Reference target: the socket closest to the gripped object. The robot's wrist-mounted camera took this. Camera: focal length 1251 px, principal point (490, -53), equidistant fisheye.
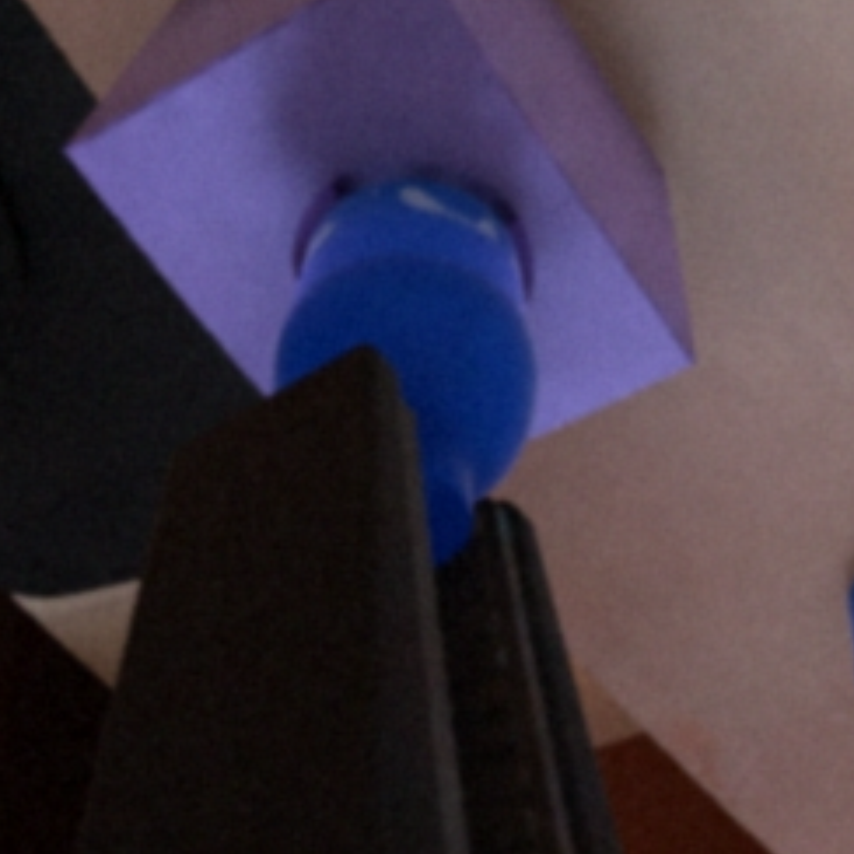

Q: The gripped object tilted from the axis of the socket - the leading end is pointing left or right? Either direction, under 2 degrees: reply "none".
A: Left
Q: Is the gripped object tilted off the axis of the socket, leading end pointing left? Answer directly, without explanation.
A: Yes
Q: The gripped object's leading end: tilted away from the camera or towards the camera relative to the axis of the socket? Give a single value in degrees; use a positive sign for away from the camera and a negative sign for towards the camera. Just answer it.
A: 2
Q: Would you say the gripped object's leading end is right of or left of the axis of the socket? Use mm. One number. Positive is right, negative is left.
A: 0
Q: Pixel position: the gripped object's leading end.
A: (412, 269)
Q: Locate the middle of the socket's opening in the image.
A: (412, 266)
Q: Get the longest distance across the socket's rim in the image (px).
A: 243 px
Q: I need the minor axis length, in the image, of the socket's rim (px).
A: 201 px
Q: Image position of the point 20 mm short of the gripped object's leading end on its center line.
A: (406, 377)
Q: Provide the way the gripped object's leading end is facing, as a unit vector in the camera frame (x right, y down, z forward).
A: [-0.02, -0.30, 0.95]
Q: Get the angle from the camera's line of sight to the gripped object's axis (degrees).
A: 32 degrees
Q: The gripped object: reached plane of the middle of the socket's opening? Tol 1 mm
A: Yes
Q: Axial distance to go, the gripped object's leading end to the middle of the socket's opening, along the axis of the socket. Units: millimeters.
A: 1 mm
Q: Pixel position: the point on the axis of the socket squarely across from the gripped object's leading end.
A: (411, 270)
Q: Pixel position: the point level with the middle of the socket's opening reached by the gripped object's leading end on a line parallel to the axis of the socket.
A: (413, 265)
